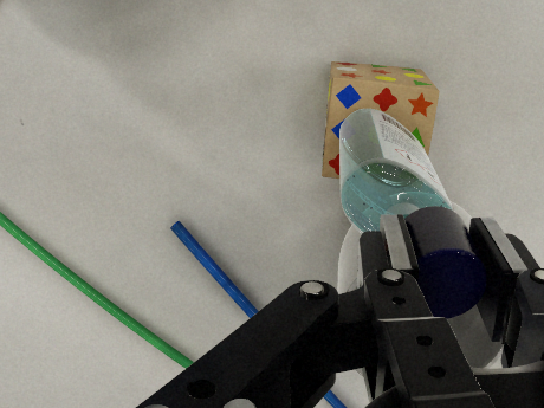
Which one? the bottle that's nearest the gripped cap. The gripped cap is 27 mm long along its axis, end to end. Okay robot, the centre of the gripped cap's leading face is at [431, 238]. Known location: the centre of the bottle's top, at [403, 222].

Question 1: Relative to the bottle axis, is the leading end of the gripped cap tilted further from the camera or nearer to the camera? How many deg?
4.0° nearer
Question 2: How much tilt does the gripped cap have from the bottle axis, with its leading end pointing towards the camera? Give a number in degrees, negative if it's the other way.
4.0
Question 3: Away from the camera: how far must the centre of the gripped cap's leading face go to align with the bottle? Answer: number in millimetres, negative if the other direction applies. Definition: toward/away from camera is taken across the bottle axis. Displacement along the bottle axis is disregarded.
1.0
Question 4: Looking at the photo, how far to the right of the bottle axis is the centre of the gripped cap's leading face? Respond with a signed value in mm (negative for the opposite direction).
7.2
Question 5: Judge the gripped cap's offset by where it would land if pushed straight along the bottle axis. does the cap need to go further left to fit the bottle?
yes
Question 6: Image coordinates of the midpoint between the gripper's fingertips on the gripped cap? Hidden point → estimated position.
[432, 246]
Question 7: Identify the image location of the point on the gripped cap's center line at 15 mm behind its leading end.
[439, 264]
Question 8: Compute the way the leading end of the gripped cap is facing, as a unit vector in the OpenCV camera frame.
[0.02, -0.42, 0.91]
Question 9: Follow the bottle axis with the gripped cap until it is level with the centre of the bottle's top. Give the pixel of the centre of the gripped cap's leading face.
[422, 214]
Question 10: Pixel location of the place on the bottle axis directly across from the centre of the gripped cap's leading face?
[410, 248]
